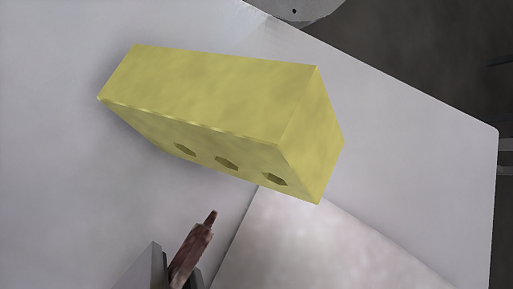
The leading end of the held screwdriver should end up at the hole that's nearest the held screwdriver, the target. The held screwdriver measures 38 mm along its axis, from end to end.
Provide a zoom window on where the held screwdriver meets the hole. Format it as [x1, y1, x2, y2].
[100, 89, 300, 289]
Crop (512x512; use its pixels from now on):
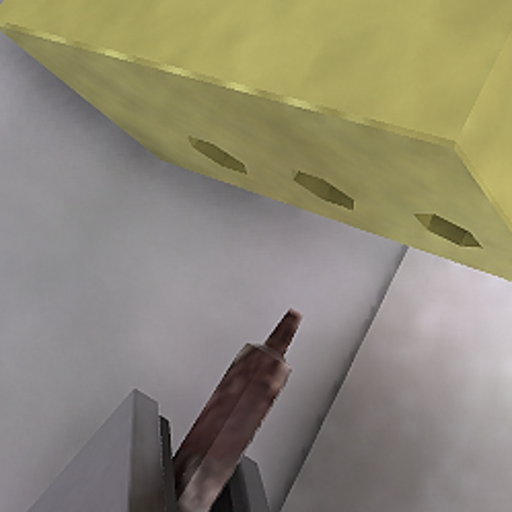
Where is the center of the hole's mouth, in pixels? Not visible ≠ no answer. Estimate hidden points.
[322, 190]
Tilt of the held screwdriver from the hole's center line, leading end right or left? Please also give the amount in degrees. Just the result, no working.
right, 4°
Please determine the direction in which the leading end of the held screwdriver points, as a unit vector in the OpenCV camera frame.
[0.49, -0.80, 0.35]
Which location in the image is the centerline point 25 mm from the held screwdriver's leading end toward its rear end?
[193, 482]
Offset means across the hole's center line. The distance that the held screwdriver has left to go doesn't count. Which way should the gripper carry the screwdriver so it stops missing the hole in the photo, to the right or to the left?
It should carry it to the left.
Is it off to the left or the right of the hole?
right
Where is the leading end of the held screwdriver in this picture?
[297, 312]
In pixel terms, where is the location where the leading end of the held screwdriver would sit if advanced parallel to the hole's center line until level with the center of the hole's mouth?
[352, 205]
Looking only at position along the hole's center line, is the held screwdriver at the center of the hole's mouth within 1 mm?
no
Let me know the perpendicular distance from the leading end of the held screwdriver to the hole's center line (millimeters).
4.7 mm
